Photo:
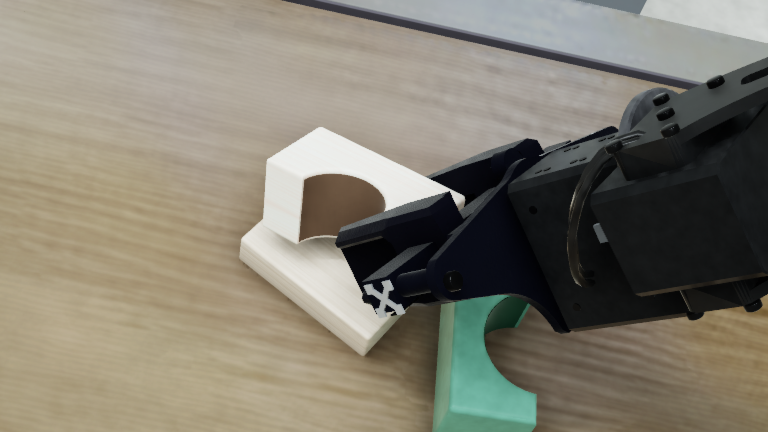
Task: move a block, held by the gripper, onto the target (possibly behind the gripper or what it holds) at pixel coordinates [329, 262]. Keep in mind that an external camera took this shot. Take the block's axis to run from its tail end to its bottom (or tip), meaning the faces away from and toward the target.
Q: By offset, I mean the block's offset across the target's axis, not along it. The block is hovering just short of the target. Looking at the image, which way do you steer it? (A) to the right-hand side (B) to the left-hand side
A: B

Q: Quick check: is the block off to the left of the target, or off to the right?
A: It's off to the right.

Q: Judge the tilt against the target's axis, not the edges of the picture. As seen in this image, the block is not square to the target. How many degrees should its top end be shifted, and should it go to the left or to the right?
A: 6 degrees, to the right

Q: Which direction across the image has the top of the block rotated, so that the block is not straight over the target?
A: Left

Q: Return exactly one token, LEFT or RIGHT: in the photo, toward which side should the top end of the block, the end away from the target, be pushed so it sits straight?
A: RIGHT

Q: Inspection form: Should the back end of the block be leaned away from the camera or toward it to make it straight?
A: The back end should be leaned 18° toward the camera.

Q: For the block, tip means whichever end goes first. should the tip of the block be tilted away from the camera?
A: yes

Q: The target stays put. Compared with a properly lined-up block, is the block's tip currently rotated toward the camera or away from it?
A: The tip is rotated 18° toward the camera.
